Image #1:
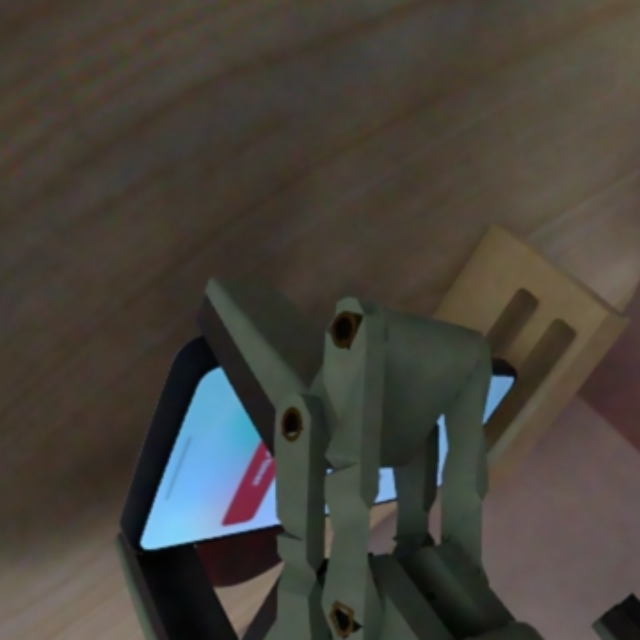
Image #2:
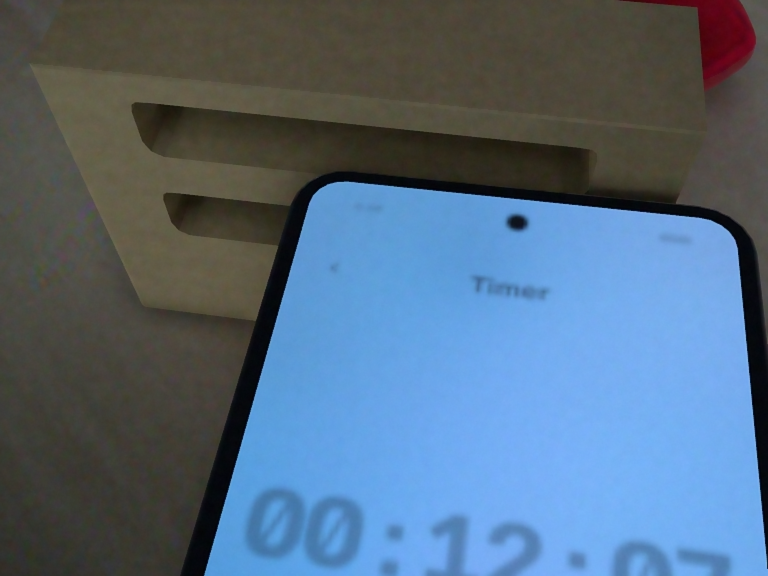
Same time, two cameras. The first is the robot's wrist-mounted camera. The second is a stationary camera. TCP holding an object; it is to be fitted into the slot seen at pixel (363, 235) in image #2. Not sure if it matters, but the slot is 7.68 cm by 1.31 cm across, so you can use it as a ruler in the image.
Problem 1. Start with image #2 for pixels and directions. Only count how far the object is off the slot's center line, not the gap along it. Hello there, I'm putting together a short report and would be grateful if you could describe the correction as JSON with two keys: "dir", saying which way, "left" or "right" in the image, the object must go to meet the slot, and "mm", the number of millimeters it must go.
{"dir": "left", "mm": 26.5}

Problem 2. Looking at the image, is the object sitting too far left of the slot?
No

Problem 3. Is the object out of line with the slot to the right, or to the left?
right

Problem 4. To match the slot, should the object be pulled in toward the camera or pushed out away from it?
Pushed out
